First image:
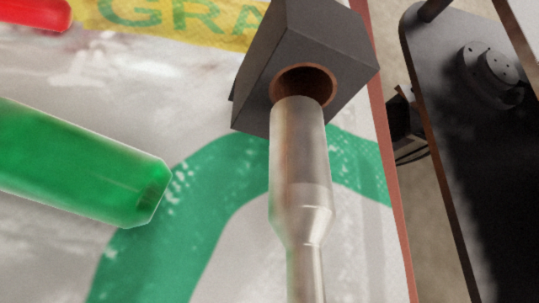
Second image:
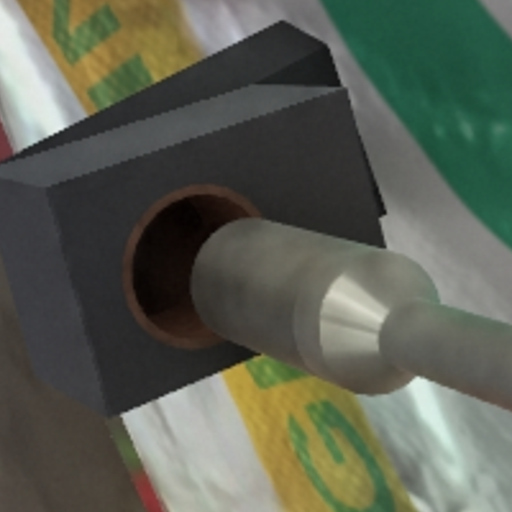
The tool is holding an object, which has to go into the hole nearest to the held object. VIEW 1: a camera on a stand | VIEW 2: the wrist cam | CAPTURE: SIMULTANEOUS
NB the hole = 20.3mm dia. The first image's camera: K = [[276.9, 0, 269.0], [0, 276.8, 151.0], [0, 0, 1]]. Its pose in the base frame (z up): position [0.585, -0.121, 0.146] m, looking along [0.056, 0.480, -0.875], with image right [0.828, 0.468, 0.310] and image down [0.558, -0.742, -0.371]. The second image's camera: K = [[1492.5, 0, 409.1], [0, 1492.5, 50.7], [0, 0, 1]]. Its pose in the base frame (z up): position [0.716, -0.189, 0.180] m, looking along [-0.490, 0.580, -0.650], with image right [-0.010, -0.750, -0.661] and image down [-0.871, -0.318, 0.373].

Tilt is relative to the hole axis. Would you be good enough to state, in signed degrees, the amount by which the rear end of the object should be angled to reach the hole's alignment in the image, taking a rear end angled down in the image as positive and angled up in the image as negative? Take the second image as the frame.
-2°
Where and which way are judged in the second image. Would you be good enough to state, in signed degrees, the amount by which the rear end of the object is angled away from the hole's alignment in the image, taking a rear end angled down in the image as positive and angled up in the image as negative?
+2°
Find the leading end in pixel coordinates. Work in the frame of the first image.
[296, 114]
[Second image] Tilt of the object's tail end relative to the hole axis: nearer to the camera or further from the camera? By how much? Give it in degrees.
0°
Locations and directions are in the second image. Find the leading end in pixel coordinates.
[246, 278]
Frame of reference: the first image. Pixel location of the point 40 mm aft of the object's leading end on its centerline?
[303, 235]
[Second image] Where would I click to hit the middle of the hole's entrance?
[200, 266]
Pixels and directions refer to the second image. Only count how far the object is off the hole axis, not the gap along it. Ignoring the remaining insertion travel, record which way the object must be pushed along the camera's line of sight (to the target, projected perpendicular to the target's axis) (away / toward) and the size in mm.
Toward, 3.0 mm
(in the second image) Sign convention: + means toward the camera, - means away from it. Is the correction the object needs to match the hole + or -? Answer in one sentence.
The correction is +.
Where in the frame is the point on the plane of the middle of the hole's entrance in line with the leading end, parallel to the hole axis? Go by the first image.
[294, 94]
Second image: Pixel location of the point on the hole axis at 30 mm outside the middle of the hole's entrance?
[299, 294]
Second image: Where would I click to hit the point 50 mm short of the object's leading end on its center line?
[442, 348]
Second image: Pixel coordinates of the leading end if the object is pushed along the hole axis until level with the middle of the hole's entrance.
[219, 271]
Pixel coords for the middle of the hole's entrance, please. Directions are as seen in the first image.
[302, 91]
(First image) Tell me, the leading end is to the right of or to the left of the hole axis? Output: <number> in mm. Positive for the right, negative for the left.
-2.7
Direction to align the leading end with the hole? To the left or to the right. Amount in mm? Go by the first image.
Right, 2.7 mm
